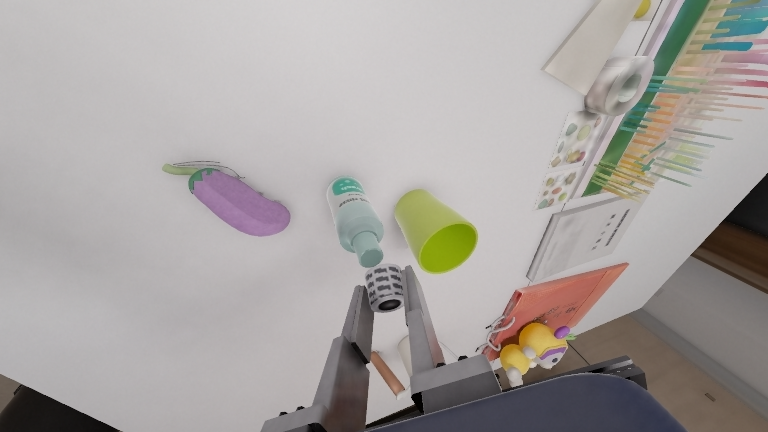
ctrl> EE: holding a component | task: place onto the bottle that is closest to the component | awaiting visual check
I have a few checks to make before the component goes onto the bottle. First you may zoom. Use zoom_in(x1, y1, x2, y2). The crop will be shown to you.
zoom_in(340, 210, 440, 310)
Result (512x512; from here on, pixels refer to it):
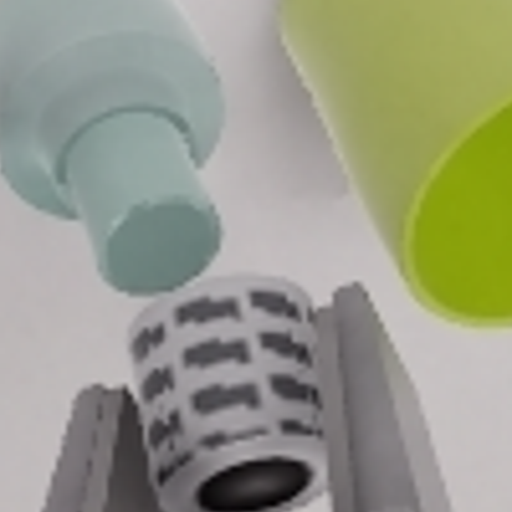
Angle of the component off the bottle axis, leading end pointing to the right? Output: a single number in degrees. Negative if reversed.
+9
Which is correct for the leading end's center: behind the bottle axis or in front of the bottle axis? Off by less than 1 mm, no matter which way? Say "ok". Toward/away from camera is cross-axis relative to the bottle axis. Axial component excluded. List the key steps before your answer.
Leading end at (220, 329), bottle at (160, 246)
Gap along the axis ≈ 17.7 mm
Pushed straight on, it lands at (185, 246)
Its miss has a component of 9.3 px away from the viewer
Scale that way ≈ 4.65 px/mm
Offset = 9.3 / 4.65 = 2.0 mm
Answer: Behind
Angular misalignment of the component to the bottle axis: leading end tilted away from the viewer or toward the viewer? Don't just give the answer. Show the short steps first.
If it were straight, the component would be seen about 50° from end-on
It's seen about 59° from end-on
Its rear end leans 59 - 50 = 9° away from the viewer, so its leading end points toward the viewer
Answer: Toward
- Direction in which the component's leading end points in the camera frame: [-0.19, -0.70, 0.69]
